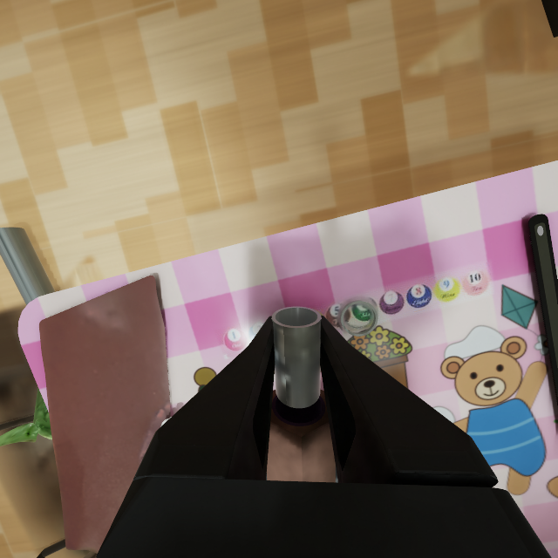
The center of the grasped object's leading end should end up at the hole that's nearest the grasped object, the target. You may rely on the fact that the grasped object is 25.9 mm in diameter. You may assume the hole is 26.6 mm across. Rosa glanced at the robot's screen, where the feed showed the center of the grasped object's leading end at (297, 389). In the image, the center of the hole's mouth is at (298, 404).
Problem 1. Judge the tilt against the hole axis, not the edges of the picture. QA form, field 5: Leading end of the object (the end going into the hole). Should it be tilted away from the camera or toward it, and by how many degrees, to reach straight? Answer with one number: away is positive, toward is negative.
-8°
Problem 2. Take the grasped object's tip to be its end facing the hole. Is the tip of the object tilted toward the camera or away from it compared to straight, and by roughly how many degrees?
Away from the camera, 8°
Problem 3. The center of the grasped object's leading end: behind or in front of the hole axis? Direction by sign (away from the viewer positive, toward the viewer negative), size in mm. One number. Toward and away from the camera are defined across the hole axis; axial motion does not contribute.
3.5
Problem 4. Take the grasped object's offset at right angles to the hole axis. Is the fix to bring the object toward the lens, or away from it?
Toward the lens, 3.5 mm.
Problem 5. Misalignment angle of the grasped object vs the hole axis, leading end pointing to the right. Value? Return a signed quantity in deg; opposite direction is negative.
0
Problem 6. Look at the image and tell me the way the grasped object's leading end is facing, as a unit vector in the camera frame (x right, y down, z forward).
[0.04, 0.97, 0.26]
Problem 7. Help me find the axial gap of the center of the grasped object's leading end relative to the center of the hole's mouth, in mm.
6.9 mm
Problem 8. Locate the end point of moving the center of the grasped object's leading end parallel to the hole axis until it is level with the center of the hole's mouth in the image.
(298, 399)
